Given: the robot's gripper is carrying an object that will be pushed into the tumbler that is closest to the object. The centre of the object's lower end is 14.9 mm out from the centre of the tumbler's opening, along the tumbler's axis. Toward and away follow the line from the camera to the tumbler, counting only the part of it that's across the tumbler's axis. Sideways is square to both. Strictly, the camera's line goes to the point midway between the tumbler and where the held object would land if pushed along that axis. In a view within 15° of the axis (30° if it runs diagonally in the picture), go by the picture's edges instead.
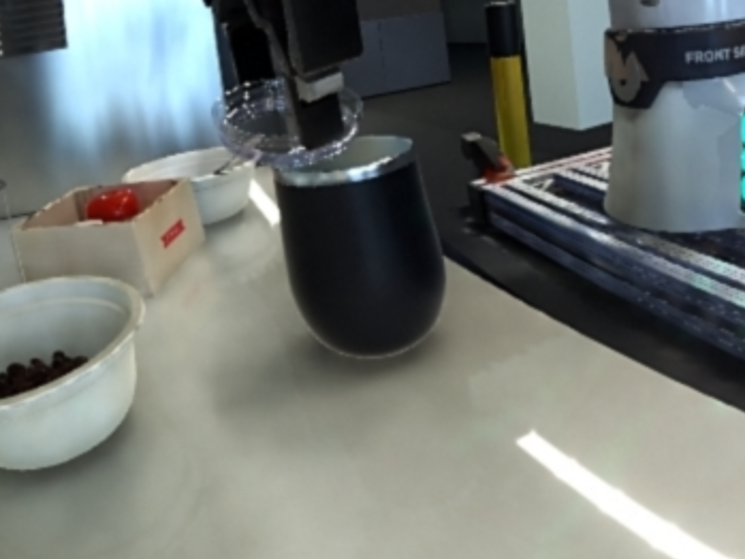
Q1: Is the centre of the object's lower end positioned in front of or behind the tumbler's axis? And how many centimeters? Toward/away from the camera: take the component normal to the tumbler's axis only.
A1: Unclear from this view: somewhere between 1.30 cm in front and 0.90 cm behind. A closer look or another angle would help.
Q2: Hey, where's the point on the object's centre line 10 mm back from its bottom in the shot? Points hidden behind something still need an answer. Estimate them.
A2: [287, 118]
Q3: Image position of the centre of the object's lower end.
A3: [288, 136]
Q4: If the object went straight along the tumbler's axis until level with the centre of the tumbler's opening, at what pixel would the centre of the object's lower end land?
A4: [294, 164]
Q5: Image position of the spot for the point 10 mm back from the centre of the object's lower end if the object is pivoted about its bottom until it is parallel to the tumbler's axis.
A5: [285, 116]
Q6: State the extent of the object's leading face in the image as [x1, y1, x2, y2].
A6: [223, 109, 354, 168]
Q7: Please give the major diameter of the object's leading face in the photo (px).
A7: 132 px
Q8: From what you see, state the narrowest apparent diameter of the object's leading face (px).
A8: 58 px
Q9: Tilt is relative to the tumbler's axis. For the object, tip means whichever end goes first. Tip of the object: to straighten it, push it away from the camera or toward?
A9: Toward
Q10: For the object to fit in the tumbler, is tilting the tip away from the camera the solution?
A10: No
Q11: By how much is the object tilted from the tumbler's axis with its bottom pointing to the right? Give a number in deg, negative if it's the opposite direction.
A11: -6.3
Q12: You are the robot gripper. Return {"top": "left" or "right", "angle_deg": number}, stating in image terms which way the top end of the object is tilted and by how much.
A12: {"top": "right", "angle_deg": 6.3}
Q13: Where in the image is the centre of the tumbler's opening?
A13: [342, 152]
